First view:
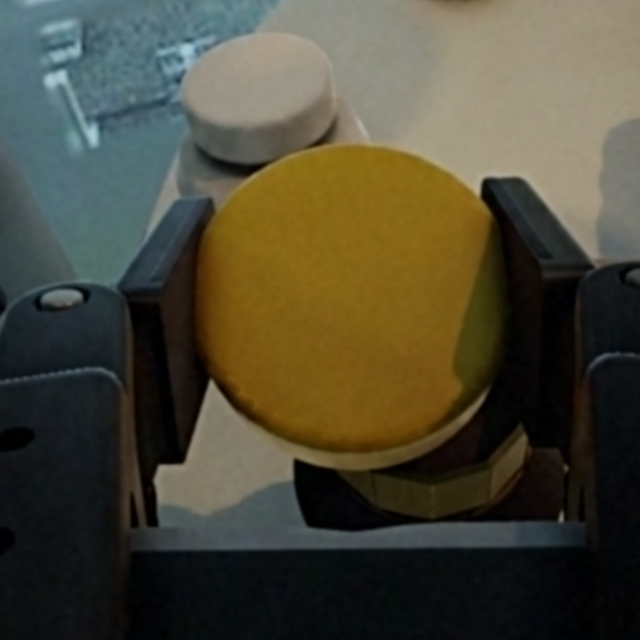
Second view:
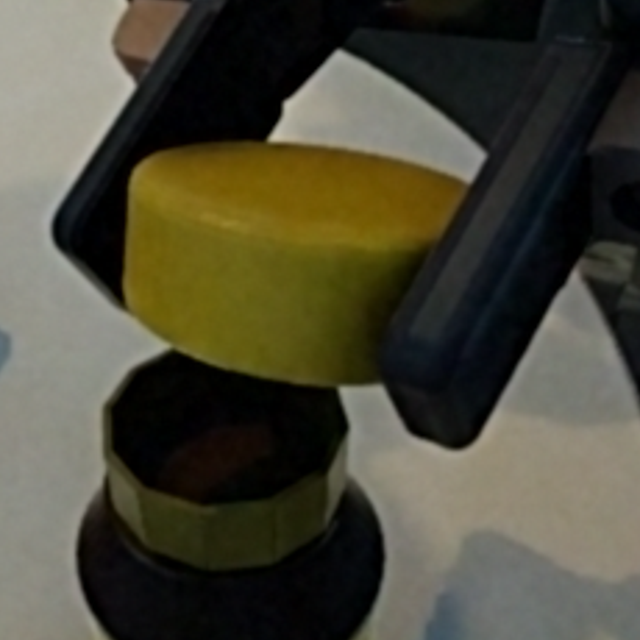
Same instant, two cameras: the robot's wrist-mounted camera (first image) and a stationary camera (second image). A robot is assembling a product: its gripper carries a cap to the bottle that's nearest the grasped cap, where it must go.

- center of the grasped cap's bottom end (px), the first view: [352, 322]
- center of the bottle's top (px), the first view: [422, 380]
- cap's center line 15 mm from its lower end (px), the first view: [350, 284]
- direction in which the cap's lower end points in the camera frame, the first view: [0.09, 0.41, 0.91]
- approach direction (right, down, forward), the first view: [0.14, 0.66, 0.74]
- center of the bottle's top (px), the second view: [221, 415]
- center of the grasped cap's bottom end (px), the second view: [292, 311]
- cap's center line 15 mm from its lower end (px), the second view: [311, 191]
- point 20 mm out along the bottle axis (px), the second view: [214, 307]
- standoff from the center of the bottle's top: 21.6 mm
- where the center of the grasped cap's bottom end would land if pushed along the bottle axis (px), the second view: [290, 432]
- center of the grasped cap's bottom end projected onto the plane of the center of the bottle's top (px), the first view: [363, 400]

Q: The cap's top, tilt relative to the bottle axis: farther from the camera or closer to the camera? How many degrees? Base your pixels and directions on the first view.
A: closer, 17°

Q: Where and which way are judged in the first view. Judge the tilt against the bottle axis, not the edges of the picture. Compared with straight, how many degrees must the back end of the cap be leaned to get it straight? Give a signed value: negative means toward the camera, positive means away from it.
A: +17°

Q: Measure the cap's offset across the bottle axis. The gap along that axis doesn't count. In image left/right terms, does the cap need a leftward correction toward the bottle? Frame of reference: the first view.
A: No

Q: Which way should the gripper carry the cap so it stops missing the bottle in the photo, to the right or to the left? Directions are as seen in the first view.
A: It should carry it to the right.

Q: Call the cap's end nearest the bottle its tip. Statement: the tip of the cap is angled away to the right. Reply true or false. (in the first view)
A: false

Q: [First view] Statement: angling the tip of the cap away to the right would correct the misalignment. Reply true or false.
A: true

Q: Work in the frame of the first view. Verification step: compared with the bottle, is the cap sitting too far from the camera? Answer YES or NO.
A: NO

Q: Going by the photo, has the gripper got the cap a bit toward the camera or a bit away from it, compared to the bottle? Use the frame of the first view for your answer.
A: A bit toward the camera, 3.0 mm.

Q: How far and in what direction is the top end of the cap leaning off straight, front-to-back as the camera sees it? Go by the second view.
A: 16° away from the camera

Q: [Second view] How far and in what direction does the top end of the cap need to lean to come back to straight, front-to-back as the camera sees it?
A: 16° toward the camera
